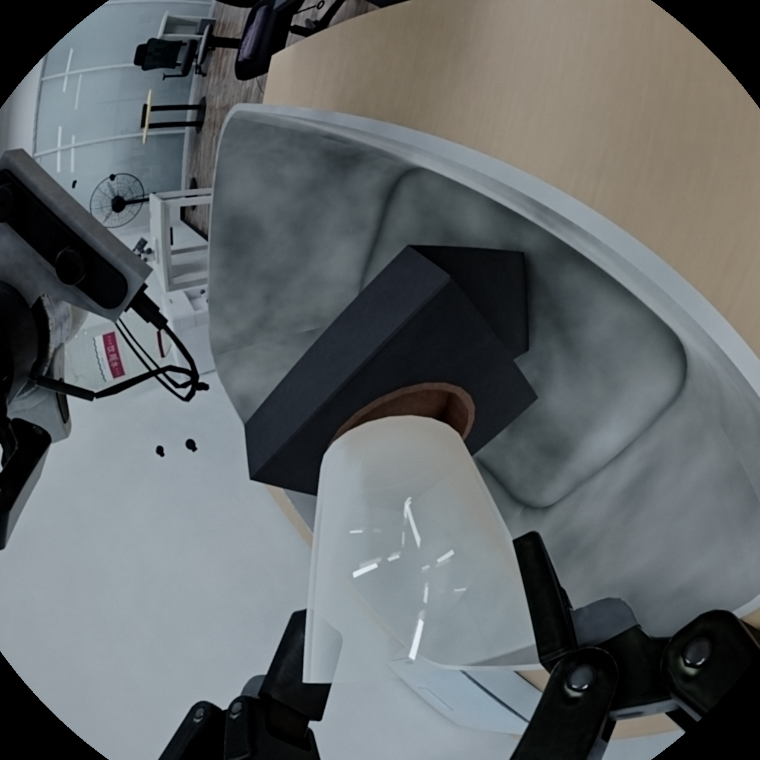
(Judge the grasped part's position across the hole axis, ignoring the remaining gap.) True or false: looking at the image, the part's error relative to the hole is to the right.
False
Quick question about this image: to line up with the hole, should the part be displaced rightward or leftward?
It should be displaced rightward.
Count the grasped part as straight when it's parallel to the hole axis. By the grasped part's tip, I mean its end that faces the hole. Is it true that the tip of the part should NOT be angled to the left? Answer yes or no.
no
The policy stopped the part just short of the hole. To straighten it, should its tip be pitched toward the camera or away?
Its tip should be pitched toward the camera.
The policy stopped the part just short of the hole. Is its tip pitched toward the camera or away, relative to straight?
Its tip is pitched away from the camera.
